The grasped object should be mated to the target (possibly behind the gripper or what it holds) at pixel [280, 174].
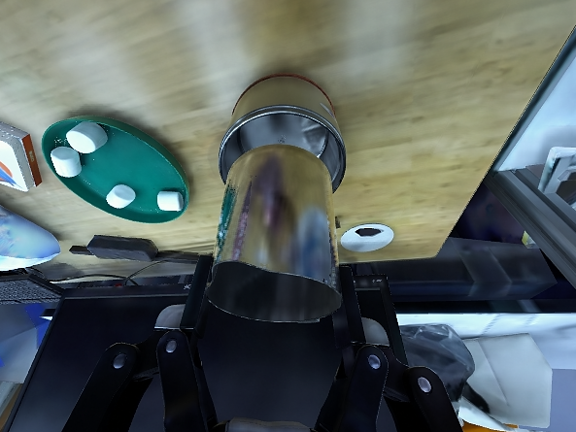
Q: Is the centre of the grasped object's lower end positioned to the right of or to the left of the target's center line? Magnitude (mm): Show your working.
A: Leading end at (278, 190), target at (280, 174)
Gap along the axis ≈ 32.8 mm
Pushed straight in, it lands at (279, 164)
Its miss has a component of 1.7 px left
Scale that way ≈ 1.13 px/mm
Offset = 1.7 / 1.13 = 1.5 mm
Answer: left, 1.5 mm
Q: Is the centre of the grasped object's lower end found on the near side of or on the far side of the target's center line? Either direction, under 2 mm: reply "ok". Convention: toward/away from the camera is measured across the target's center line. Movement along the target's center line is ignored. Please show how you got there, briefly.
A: Leading end at (278, 190), target at (280, 174)
Gap along the axis ≈ 32.8 mm
Pushed straight in, it lands at (279, 164)
Its miss has a component of 10.0 px to the near side
Scale that way ≈ 0.91 px/mm
Offset = 10.0 / 0.91 = 11.0 mm
Answer: near side
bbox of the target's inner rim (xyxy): [220, 113, 342, 213]
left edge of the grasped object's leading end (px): (227, 188)
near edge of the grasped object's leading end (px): (280, 143)
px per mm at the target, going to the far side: 0.9
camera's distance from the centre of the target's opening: 20.0 cm
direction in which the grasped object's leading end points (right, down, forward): [0.07, -0.75, 0.65]
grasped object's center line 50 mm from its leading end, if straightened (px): (275, 245)
